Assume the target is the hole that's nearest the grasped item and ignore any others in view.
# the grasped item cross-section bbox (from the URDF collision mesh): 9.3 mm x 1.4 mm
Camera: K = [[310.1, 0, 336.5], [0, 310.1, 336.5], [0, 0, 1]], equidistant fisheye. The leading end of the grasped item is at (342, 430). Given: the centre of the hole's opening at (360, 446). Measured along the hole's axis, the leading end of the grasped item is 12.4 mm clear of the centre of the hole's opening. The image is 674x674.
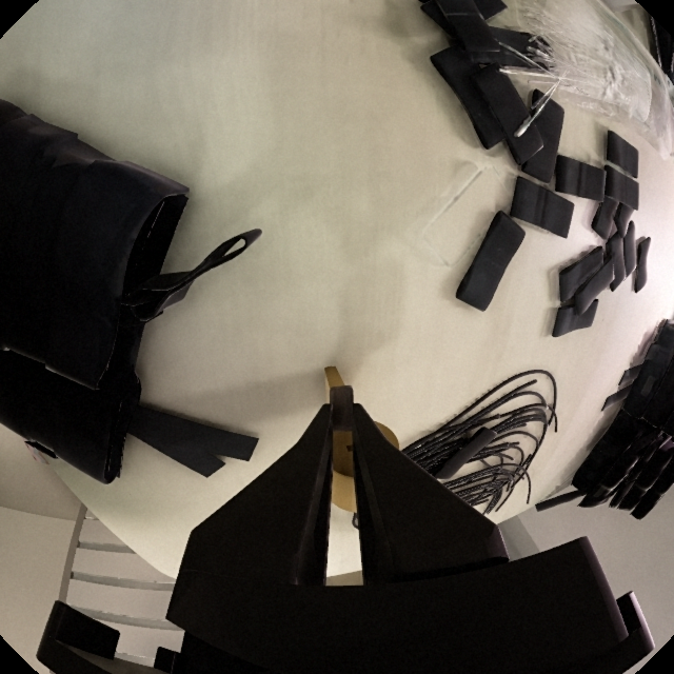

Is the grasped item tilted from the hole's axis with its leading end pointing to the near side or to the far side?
Near side
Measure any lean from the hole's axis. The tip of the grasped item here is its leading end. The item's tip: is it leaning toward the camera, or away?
toward
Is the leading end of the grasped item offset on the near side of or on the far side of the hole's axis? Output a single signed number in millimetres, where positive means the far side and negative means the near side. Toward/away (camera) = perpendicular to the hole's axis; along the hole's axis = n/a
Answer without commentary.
-2
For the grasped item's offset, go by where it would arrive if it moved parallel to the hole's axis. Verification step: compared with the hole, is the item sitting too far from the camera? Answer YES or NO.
NO
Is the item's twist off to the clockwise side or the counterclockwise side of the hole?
clockwise
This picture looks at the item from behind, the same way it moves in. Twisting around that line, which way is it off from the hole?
Clockwise.
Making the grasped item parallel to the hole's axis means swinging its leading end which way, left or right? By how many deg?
Left, 1°
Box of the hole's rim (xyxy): [346, 440, 374, 451]
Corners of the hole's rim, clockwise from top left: (346, 445), (371, 440), (374, 446), (348, 451)
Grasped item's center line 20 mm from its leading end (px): (340, 387)
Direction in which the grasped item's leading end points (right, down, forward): [0.04, 0.92, 0.38]
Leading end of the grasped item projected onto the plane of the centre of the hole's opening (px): (342, 450)
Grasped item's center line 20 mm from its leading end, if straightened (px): (341, 391)
